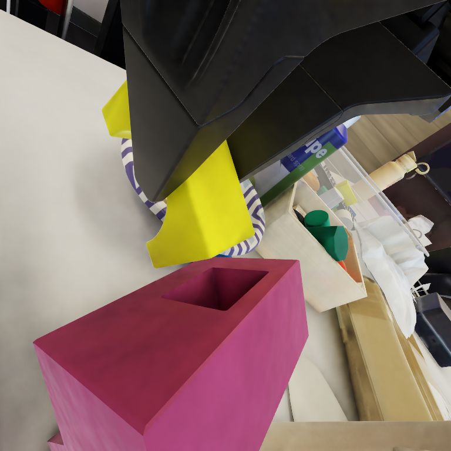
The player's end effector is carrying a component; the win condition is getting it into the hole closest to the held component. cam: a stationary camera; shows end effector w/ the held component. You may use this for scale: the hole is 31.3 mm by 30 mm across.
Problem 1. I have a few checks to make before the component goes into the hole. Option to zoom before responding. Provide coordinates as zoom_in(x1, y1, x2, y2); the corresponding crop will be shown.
zoom_in(110, 130, 340, 360)
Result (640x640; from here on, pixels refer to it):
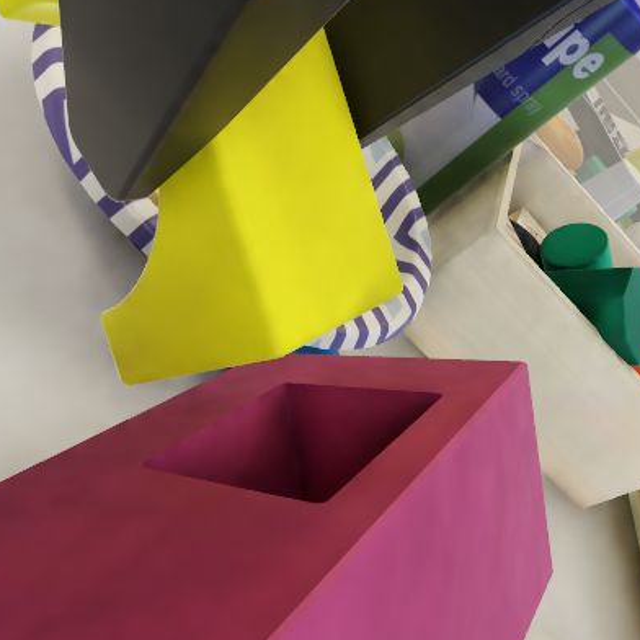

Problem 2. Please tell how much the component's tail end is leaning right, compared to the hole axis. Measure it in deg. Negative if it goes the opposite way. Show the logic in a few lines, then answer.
Leading end at [270, 338]
20 mm back along its center line: [225, 197]
If it were straight, that would be at [244, 192]
The difference has a component of 19.7 px left
At about 7.55 px/mm, that's 19.7 / 7.55 = 2.6 mm
Its tail end leans asin(2.6 / 20) = 7° that way, so its leading end points right
So: -7

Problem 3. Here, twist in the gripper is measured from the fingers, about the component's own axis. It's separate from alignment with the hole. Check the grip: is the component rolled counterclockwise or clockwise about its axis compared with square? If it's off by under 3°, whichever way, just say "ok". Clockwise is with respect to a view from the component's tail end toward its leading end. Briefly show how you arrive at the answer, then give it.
Across its leading end, its midline runs from [201, 353] to [354, 320]
Square in the fingers, that would run from [202, 352] to [353, 321]
So it's rolled about 1° counterclockwise
So: ok

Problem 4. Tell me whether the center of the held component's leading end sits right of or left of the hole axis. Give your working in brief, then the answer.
Leading end at [270, 338], hole at [298, 428]
Gap along the axis ≈ 12.8 mm
Pushed straight in, it lands at [286, 427]
Its miss has a component of 11.8 px left
Scale that way ≈ 7.28 px/mm
Offset = 11.8 / 7.28 = 1.6 mm
So: left

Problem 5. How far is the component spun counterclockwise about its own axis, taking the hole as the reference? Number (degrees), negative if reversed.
+1

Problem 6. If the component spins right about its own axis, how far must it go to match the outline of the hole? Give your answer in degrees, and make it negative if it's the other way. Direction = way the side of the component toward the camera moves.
-1

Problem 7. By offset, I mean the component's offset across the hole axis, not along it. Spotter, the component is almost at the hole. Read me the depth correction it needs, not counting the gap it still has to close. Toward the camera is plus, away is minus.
+1.0 mm

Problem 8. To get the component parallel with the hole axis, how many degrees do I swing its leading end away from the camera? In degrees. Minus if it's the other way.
+6

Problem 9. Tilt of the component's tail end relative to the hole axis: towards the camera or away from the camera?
away
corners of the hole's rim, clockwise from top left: [137, 466], [283, 382], [445, 393], [323, 505]
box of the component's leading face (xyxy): [120, 292, 408, 389]
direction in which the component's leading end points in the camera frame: [0.30, 0.95, 0.03]
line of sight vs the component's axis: 83°
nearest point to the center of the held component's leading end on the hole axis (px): [282, 338]
